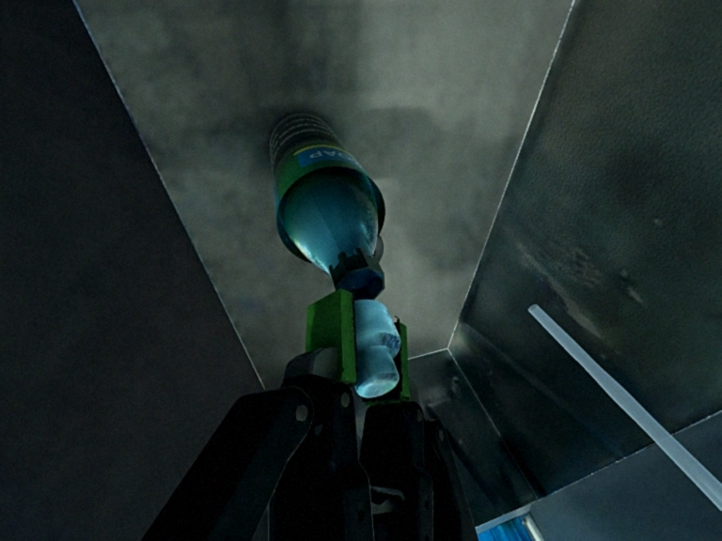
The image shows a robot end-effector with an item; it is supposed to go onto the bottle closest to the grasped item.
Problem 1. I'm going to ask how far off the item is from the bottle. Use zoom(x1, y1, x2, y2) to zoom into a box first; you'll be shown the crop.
zoom(240, 250, 440, 450)
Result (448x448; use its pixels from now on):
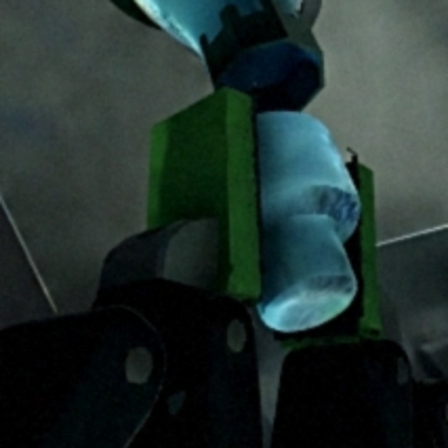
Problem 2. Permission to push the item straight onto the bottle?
Not yet. Shift the item 8.9 mm to the right and 6.5 mm toward the viewer. Then push it straight on.
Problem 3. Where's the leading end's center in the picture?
(260, 161)
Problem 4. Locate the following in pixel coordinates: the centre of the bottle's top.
(271, 84)
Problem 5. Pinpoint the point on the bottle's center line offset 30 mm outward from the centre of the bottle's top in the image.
(311, 182)
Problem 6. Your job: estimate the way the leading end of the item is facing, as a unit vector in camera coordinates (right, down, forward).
[-0.29, -0.62, 0.73]
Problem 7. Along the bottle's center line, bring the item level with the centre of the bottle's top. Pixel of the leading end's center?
(243, 114)
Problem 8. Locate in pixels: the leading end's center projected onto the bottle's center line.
(290, 131)
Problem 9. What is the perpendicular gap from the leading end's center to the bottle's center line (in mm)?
11.0 mm
